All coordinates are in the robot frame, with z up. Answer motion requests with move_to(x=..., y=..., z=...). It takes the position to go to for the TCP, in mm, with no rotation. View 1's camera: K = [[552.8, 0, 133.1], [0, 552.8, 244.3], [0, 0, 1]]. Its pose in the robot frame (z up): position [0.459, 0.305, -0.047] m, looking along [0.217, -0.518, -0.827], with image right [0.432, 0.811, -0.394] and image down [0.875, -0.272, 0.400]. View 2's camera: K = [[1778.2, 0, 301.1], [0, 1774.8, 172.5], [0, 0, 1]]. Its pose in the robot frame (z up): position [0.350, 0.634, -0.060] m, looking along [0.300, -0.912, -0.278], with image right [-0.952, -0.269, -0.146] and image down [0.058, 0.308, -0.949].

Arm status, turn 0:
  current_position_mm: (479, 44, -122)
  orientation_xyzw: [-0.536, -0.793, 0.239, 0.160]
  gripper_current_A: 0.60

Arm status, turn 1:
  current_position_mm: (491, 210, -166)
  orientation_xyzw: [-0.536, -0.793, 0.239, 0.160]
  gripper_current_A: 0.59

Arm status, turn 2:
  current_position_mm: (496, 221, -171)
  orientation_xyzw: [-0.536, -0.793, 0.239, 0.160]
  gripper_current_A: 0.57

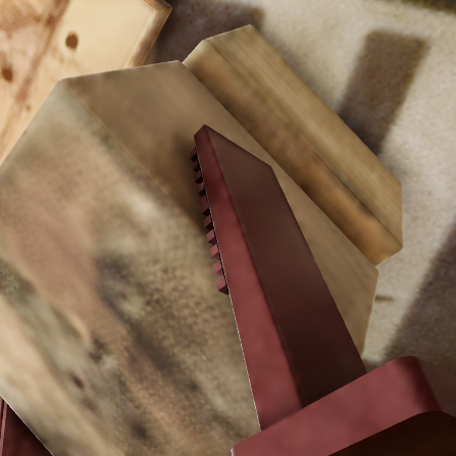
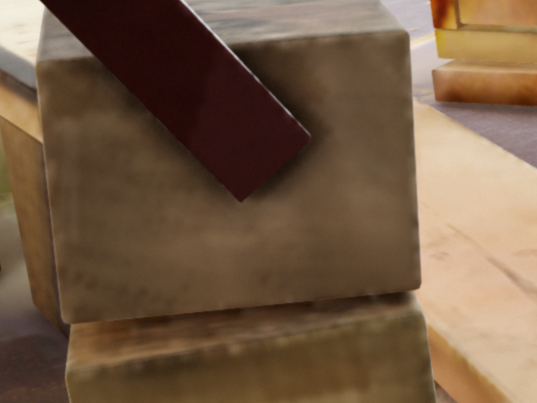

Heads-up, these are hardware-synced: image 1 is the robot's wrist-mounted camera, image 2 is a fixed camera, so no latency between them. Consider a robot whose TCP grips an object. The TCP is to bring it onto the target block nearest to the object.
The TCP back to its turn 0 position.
move_to(x=479, y=44, z=-122)
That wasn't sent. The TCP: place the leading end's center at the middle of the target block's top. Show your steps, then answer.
Now at (496, 221, -171)
Move by (-2, 6, -5)
x: 496 - 2 = 494
y: 221 + 6 = 227
z: -171 - 5 = -176
=> move_to(x=494, y=227, z=-176)
